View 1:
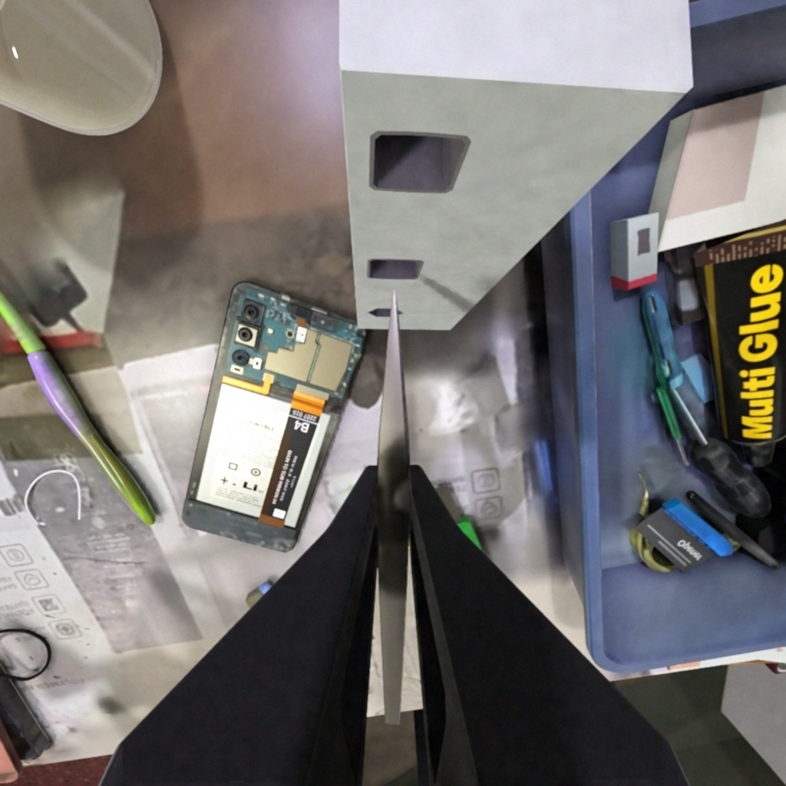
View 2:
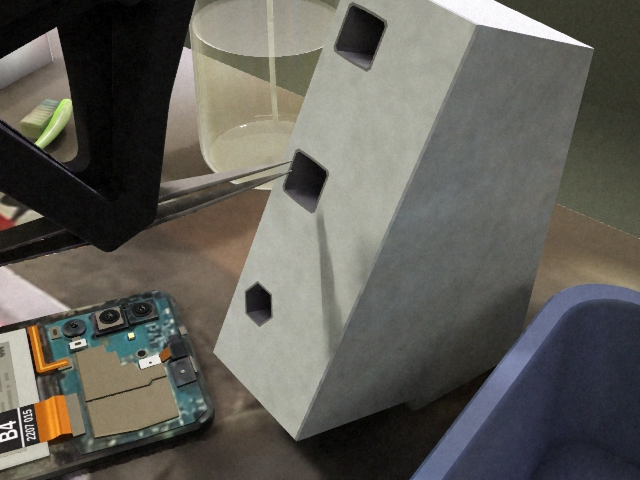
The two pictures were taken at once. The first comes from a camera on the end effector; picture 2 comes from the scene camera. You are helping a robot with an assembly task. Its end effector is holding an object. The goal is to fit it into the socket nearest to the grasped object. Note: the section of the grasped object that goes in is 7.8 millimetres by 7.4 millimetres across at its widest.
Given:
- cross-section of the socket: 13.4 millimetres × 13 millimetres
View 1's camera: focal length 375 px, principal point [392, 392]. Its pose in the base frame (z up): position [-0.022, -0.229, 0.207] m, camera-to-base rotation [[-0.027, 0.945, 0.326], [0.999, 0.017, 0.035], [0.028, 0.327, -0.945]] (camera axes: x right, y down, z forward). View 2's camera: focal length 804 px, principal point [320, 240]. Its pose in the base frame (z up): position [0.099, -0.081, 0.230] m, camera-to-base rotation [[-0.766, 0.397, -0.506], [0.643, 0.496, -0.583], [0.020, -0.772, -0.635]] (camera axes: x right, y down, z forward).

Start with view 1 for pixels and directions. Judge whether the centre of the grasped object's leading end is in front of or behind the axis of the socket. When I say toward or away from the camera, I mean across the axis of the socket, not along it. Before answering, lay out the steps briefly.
View 1: leading end at [394, 289], socket at [394, 269]
View 2: leading end at [291, 166], socket at [305, 180]
Let g be the gap along the axis, d the offset away from view 1's camera, and s the offset to the right in view 1
s ≈ 0.1 mm
In view 1 it looks 5.0 mm out along the axis: 0.93 g + 0.37 d = 5.0
In view 2 it looks -4.2 mm across the axis (down is positive): 0.9 d + 0.44 s = -4.2
Solving: g = 7.3 mm, d = -4.7 mm
=> In front
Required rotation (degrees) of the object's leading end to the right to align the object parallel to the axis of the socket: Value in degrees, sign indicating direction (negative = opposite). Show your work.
Leading end at [394, 289]
50 mm back along its center line: [393, 470]
If it were straight, that would be at [395, 482]
The difference has a component of 1.7 px to the left
At about 3.71 px/mm, that's 1.7 / 3.71 = 0.5 mm
Its back end leans asin(0.5 / 50) = 1° that way, so its leading end points to the right
=> -1
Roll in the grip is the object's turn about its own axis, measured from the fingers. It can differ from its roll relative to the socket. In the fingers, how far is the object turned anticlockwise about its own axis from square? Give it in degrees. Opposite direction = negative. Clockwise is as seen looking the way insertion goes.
7
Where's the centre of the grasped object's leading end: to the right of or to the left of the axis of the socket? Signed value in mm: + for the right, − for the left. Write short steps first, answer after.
Leading end at [394, 289], socket at [394, 269]
Gap along the axis ≈ 7.2 mm
Pushed straight in, it lands at [394, 262]
Its miss has a component of 0.3 px to the right
Scale that way ≈ 3.7 px/mm
Offset = 0.3 / 3.7 = 0.1 mm
=> 0.1
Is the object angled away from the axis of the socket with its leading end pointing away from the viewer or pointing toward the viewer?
Toward
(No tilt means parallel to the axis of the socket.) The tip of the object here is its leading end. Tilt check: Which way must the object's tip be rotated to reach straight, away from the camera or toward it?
The tip must be rotated 13° away from the camera.
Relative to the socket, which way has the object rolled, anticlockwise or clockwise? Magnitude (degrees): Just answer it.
Anticlockwise, 12°
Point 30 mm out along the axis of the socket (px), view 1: [394, 378]
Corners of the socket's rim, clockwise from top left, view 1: [370, 259], [421, 260], [415, 279], [369, 277]
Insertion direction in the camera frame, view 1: [0.00, -1.00, 0.06]
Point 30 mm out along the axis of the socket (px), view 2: [223, 183]
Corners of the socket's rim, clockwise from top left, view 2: [297, 149], [328, 172], [312, 212], [283, 189]
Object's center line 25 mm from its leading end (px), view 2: [217, 187]
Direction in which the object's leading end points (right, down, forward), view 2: [0.74, -0.27, 0.61]
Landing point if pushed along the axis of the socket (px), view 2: [309, 165]
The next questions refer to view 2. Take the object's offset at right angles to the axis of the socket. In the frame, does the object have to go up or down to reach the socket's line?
It has to go down in the frame.
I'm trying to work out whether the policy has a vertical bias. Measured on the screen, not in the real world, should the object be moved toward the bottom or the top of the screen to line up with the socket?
Bottom
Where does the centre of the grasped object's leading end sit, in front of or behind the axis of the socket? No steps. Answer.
In front
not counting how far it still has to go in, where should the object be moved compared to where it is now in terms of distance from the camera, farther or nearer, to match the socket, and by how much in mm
farther, 2.1 mm
